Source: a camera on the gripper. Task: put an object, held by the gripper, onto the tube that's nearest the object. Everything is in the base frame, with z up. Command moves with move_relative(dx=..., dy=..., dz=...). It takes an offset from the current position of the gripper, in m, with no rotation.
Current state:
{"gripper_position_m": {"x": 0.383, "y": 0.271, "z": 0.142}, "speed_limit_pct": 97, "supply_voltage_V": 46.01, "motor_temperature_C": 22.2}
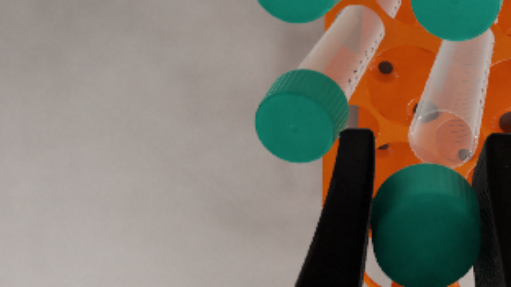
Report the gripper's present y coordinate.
0.271
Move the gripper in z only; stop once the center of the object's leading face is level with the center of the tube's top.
move_relative(dx=0.000, dy=0.000, dz=-0.028)
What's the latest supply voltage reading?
46.01 V
